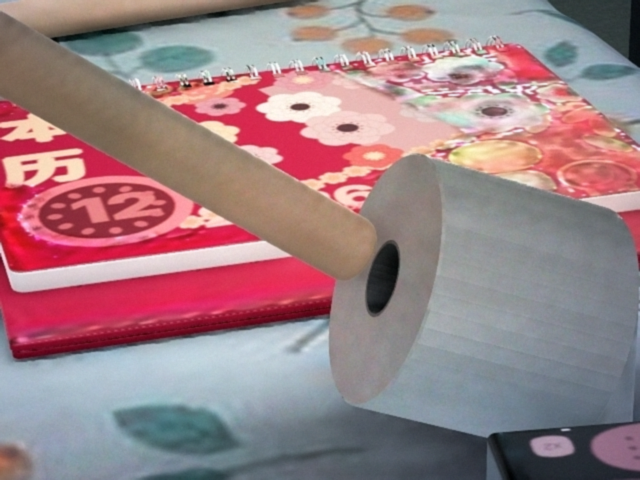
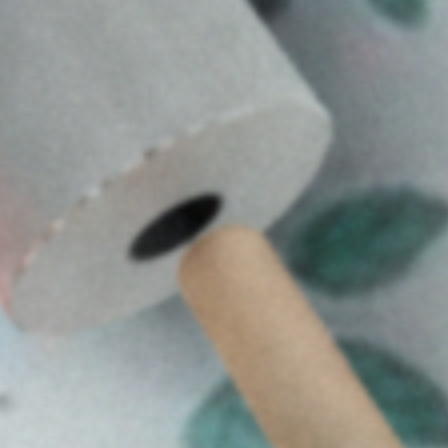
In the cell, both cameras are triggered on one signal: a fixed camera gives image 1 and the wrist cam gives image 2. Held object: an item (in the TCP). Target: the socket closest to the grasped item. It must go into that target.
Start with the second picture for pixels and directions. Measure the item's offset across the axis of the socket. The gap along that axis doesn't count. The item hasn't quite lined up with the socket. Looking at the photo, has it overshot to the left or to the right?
It has overshot to the right.
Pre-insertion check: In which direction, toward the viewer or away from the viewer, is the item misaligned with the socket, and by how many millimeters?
Toward the viewer, 6.4 mm
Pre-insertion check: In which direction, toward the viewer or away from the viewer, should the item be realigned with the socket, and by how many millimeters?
Away from the viewer, 6.4 mm
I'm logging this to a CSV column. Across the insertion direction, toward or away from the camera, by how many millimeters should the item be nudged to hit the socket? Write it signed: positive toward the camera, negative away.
-6.4
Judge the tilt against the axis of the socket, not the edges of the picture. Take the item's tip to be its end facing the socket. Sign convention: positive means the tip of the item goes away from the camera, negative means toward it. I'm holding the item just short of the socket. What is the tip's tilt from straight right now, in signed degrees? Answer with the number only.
14.1
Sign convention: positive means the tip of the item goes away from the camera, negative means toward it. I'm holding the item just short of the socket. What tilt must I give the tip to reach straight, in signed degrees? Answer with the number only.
-14.1
